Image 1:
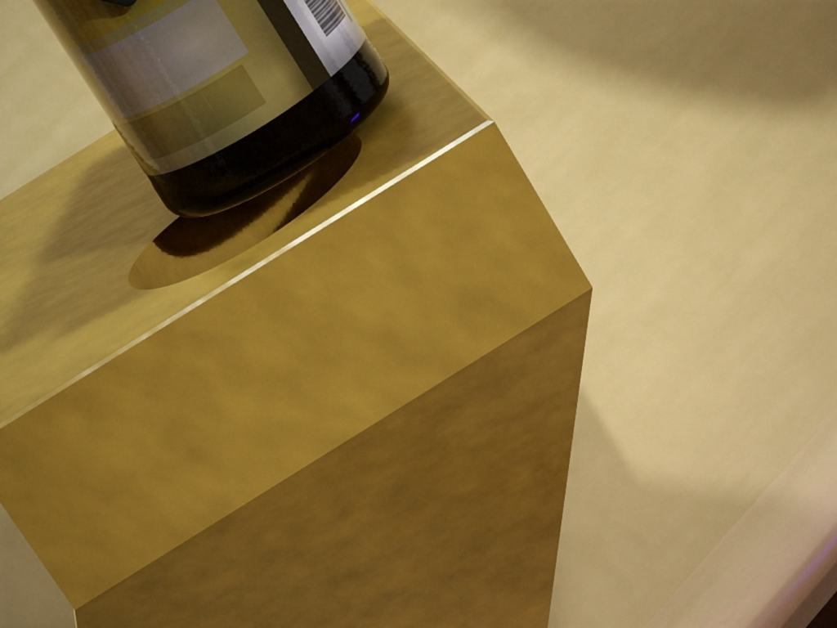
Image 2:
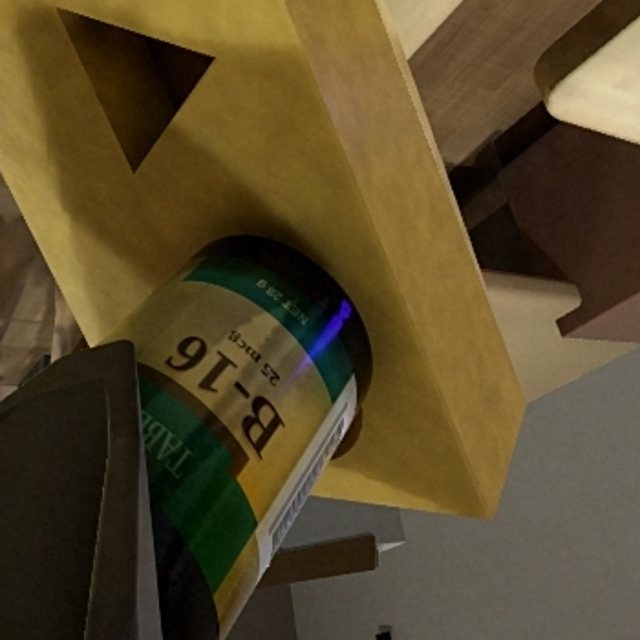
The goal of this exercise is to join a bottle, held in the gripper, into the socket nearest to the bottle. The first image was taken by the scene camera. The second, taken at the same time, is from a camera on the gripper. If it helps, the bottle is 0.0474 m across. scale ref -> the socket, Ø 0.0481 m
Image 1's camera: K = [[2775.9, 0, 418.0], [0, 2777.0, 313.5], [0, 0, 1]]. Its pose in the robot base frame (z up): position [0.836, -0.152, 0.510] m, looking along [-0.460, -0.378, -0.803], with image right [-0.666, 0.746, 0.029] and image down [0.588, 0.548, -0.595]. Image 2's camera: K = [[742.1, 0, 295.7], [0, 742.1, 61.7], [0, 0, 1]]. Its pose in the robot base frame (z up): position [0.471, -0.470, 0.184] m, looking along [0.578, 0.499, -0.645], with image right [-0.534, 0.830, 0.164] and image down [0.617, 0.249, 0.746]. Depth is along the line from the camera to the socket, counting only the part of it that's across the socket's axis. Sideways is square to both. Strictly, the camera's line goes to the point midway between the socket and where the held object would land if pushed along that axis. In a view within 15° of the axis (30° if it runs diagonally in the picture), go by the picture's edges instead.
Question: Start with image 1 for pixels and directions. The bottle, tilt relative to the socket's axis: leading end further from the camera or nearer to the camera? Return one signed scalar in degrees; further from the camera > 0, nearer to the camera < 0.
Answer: -2
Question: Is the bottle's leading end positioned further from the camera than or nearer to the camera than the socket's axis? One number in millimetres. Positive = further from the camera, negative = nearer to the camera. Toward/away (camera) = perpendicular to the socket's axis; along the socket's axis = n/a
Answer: 16.1
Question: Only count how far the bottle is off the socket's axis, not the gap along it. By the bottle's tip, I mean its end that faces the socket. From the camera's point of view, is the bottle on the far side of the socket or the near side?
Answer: The far side
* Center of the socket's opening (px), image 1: (244, 210)
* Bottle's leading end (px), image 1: (286, 152)
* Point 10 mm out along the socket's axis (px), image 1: (214, 163)
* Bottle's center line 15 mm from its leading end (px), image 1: (242, 83)
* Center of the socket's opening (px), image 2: (268, 379)
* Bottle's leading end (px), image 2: (279, 322)
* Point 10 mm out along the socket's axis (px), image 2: (245, 411)
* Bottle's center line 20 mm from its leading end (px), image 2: (229, 384)
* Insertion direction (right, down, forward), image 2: [0.46, -0.36, 0.81]
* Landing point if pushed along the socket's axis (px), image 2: (281, 320)
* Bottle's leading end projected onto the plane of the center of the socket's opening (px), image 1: (288, 156)
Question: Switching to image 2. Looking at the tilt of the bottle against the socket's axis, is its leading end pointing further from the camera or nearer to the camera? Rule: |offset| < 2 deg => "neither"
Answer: neither
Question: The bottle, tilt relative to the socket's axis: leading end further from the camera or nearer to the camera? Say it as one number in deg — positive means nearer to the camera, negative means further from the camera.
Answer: -1
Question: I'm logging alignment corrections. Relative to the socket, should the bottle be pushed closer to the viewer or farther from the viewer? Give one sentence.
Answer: It should be pushed farther from the viewer.
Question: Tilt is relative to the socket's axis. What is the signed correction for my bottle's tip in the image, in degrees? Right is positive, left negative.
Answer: -2°
